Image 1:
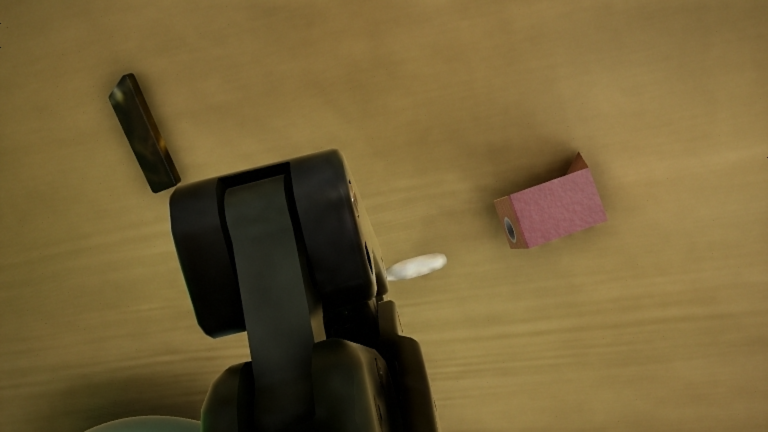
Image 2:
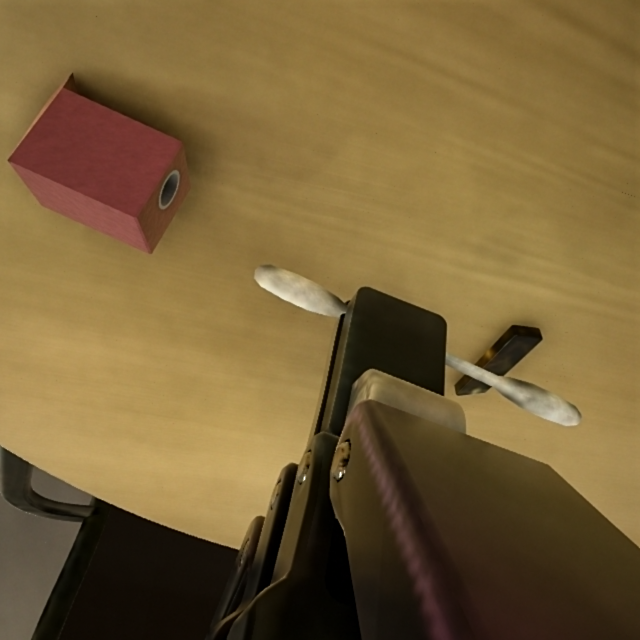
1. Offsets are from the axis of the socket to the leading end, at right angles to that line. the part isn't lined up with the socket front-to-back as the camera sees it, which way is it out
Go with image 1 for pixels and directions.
forward, toward the camera

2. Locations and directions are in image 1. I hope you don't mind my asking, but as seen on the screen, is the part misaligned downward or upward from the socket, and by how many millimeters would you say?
Downward, 1.9 mm

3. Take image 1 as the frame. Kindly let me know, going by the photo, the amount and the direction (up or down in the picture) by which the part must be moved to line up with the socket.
Up, 1.9 mm

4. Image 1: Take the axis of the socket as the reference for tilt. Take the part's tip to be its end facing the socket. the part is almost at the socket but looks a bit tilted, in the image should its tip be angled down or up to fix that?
its tip should be angled up.
